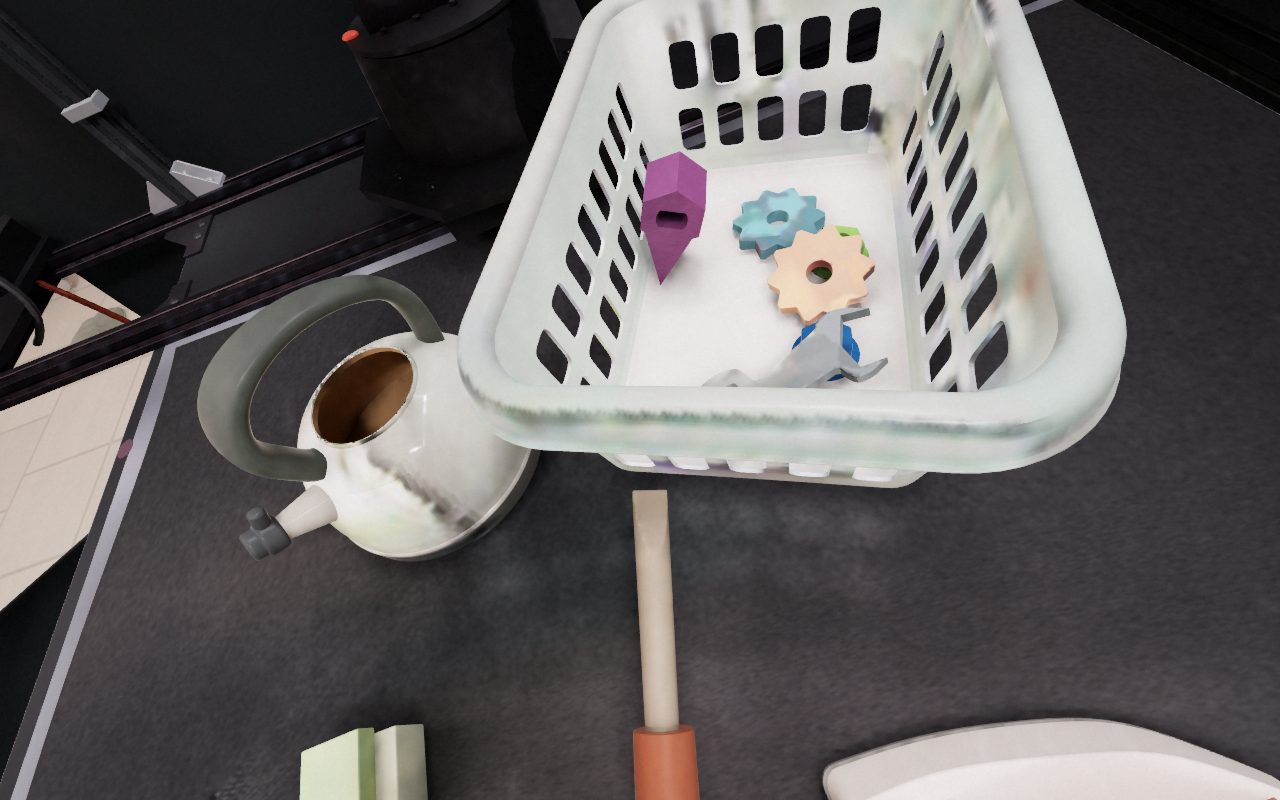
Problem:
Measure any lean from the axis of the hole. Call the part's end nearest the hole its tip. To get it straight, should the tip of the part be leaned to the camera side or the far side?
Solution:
Lean it 5° to the far side.
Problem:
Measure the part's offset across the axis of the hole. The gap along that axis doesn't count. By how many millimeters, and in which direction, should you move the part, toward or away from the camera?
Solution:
2.0 mm away from the camera
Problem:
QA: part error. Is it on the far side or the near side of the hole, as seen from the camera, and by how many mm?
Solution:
Near side, 2.0 mm
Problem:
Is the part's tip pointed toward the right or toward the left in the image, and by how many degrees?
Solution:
Toward the left, 7°
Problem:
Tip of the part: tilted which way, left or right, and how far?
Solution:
7° to the left
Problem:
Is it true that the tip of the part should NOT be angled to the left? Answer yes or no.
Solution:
yes
